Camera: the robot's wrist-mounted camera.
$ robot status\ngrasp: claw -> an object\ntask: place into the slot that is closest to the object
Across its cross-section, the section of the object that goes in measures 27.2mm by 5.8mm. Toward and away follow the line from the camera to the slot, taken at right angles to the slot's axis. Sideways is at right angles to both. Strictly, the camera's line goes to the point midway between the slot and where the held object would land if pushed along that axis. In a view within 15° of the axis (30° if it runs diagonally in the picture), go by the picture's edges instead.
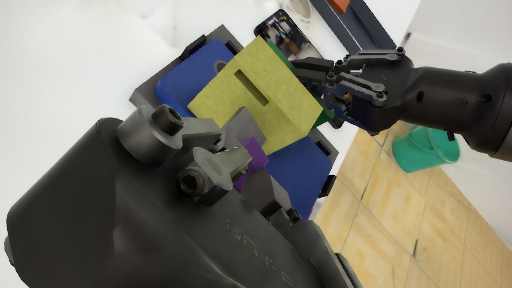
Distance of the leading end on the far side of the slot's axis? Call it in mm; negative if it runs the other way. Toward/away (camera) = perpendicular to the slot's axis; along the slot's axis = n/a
9.0
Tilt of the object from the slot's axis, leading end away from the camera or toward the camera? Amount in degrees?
away, 2°
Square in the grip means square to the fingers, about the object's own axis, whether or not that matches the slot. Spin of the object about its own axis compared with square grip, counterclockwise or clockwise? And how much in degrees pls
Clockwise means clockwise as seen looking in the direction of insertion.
clockwise, 13°
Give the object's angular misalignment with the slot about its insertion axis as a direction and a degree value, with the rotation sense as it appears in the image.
clockwise 14 deg
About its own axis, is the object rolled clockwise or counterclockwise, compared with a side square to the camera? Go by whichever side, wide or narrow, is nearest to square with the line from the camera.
clockwise
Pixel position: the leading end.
(253, 123)
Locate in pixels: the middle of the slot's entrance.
(251, 88)
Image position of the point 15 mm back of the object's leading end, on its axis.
(242, 137)
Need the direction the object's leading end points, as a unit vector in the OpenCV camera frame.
[0.47, -0.61, 0.64]
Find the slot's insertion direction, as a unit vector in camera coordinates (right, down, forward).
[0.48, -0.63, 0.61]
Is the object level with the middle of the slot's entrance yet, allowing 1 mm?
no
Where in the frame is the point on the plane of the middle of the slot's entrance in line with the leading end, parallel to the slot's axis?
(263, 111)
